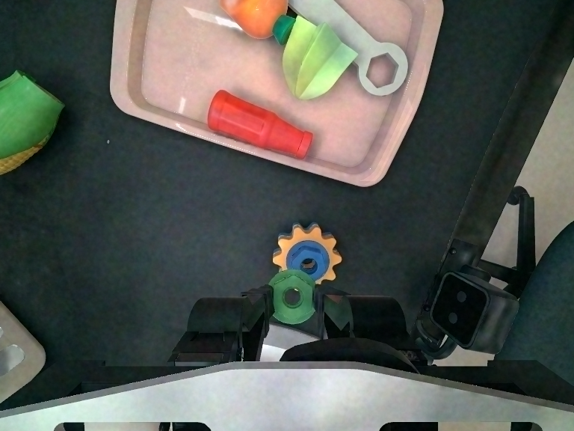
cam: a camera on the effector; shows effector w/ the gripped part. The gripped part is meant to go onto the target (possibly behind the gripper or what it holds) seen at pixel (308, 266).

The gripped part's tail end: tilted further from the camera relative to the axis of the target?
no
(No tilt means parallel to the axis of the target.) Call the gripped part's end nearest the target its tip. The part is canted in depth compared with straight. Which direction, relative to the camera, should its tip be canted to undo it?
Toward the camera
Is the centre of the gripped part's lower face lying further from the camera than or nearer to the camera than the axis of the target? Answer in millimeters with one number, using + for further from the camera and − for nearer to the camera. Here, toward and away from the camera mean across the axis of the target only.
6.6
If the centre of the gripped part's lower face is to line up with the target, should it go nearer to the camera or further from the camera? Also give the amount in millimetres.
nearer, 6.6 mm
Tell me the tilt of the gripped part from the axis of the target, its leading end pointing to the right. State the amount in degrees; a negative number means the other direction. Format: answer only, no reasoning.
-3
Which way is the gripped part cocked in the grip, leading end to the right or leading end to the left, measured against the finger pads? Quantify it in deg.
left, 1°
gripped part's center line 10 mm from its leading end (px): (292, 297)
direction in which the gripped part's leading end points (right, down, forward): [-0.01, 0.20, 0.98]
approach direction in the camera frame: [-0.01, -0.18, 0.98]
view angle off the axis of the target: 21°
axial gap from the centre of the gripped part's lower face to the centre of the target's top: 29.8 mm
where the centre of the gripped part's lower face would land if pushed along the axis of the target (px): (291, 277)
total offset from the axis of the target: 16.0 mm
